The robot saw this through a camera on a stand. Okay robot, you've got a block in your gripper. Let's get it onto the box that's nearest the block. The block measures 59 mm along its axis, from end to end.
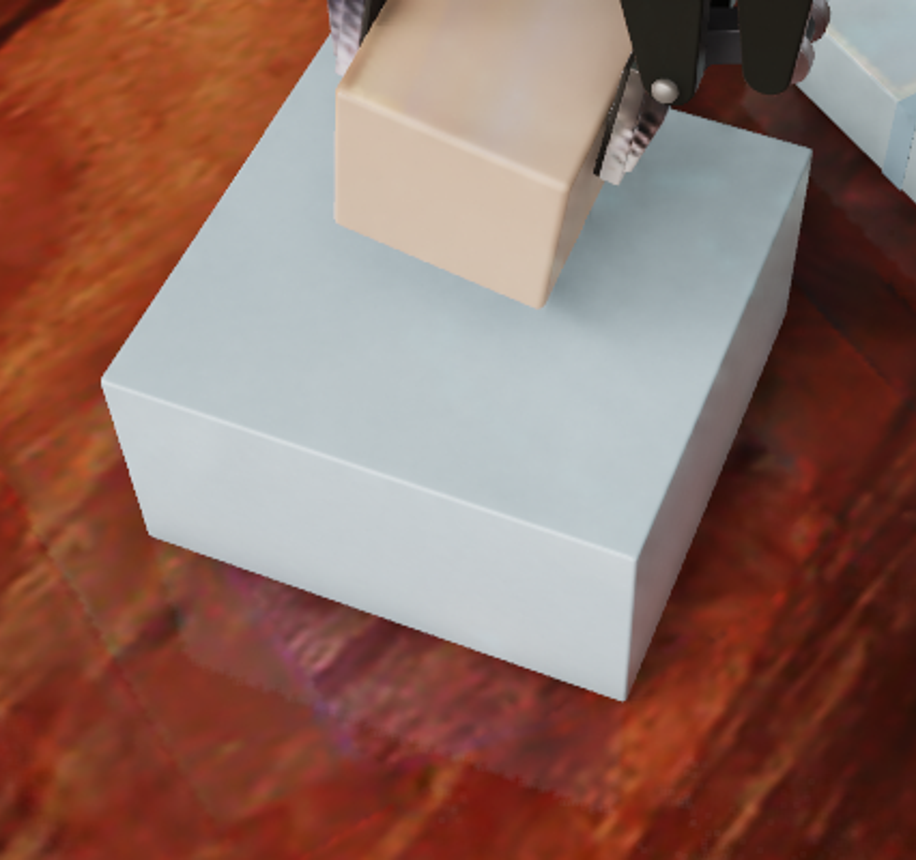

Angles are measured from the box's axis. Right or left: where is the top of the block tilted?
right
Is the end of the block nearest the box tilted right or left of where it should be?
left
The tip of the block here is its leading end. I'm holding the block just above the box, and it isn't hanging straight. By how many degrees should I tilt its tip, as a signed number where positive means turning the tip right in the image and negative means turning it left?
5°
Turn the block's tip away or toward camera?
toward
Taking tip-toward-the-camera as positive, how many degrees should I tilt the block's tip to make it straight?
12 degrees
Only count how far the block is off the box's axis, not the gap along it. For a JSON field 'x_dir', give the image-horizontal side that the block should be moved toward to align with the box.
left
